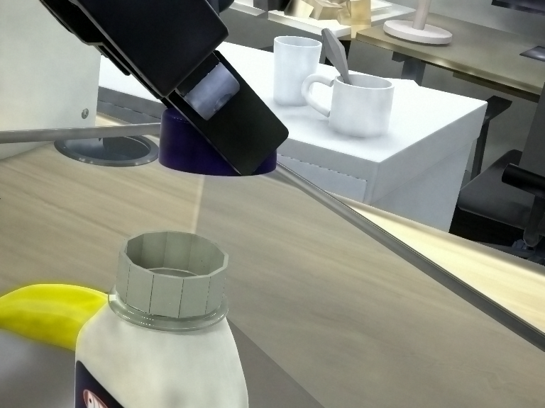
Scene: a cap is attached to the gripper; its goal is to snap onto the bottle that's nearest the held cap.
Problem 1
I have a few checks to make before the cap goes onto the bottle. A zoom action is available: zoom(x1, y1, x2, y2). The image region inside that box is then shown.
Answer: zoom(70, 70, 360, 360)
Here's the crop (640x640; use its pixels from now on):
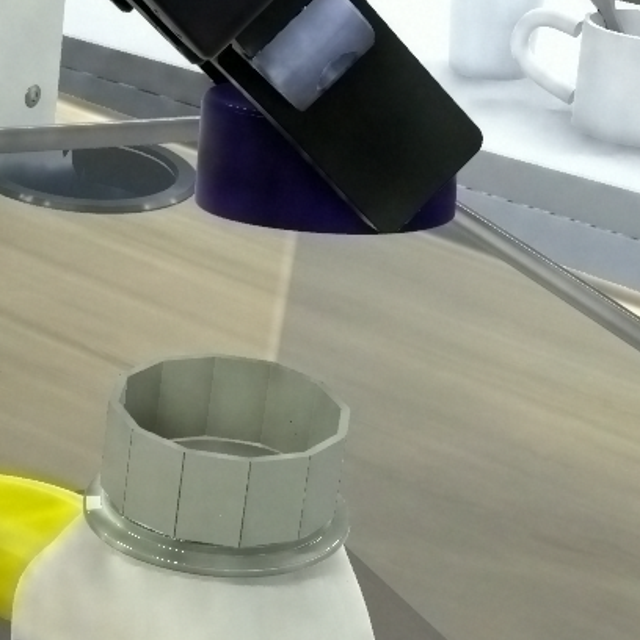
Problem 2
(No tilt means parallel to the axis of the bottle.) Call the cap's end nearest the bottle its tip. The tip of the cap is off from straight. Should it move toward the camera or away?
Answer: away
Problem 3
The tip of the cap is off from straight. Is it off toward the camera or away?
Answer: toward
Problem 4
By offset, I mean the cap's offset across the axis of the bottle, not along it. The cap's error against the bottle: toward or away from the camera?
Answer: Away
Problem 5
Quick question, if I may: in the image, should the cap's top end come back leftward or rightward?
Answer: It should come back 4° rightward.
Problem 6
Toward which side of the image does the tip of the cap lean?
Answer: Right
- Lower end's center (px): (324, 207)
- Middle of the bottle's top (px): (231, 404)
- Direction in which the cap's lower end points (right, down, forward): [-0.08, 0.97, 0.24]
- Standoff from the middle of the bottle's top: 22 mm
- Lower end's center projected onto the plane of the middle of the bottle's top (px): (307, 333)
